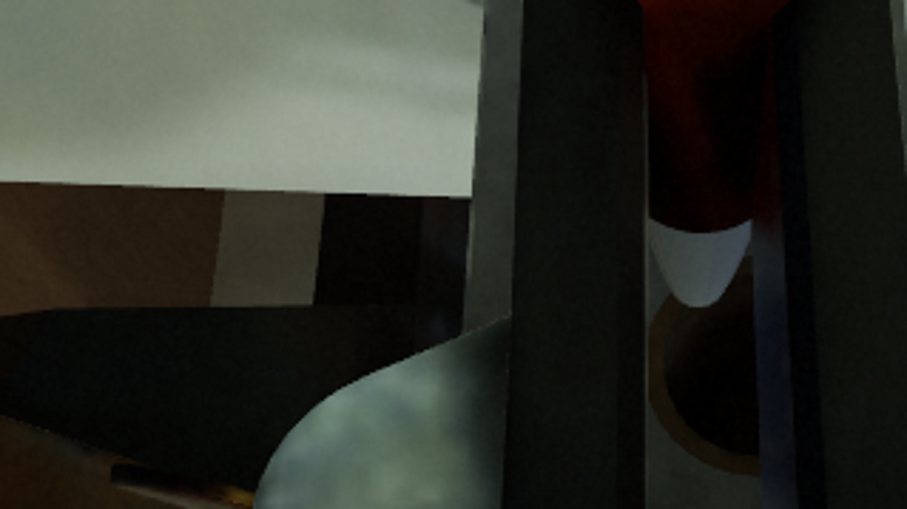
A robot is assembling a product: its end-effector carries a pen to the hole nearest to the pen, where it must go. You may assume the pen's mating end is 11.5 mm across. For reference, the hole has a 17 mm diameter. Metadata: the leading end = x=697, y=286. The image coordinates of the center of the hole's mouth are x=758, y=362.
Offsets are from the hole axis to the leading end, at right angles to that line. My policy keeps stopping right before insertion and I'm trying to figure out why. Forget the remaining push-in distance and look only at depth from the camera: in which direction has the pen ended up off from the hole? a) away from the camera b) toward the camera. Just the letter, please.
a

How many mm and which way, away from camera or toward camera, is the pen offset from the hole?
1.5 mm away from the camera.

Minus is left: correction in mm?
5.8 mm

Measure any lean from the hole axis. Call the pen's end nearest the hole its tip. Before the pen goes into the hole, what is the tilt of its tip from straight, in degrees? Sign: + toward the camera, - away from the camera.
+9°

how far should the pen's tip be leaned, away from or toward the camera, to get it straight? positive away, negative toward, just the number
+9°

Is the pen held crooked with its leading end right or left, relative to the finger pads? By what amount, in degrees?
0 degrees
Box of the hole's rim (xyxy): [663, 274, 853, 456]
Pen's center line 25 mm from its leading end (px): x=703, y=86
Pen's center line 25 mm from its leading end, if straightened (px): x=702, y=137
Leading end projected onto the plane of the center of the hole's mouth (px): x=695, y=340
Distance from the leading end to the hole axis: 6.0 mm
